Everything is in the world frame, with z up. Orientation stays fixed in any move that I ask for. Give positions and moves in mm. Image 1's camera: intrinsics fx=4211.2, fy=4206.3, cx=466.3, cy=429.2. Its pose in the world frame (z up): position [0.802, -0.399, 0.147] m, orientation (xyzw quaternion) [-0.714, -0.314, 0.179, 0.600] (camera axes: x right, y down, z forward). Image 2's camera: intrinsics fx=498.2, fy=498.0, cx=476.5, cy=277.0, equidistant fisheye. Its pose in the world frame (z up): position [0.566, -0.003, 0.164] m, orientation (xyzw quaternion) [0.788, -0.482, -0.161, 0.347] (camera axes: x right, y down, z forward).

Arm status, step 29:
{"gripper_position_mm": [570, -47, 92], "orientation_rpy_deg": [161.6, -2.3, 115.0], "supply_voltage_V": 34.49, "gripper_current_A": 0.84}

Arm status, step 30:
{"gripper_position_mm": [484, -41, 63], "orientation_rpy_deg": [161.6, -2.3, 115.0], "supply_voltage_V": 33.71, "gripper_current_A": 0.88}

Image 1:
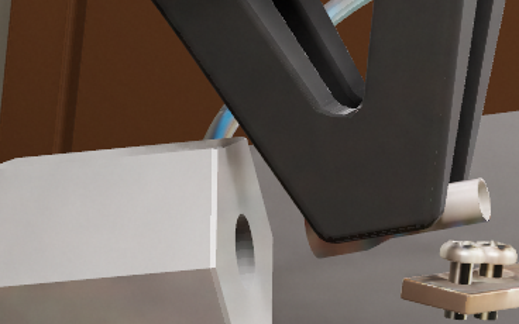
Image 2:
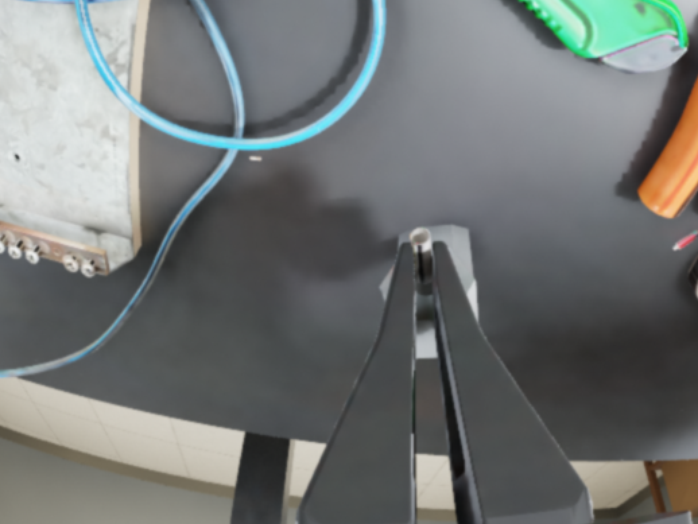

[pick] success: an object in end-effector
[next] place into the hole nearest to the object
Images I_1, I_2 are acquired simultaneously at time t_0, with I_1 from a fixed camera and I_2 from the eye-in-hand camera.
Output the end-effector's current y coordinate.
-41
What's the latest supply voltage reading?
33.71 V
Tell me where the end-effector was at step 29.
[570, -47, 92]
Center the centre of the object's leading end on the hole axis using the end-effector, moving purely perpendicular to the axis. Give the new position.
[484, -41, 61]
